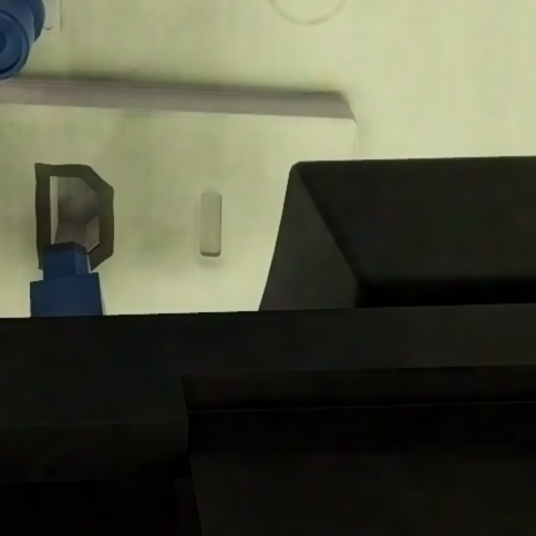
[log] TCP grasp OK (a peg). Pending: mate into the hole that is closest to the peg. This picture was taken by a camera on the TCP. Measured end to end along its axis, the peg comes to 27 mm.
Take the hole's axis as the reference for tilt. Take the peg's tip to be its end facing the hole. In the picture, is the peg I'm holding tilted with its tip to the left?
Yes

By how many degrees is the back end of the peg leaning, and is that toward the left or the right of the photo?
10°, toward the right.

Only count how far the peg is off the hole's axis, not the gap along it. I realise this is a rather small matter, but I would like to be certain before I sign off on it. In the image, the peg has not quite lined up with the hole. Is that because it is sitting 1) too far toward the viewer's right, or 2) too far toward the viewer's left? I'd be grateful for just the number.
1

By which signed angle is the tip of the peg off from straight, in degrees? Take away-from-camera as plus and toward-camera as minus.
-6°

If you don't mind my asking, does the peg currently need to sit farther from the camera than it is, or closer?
closer
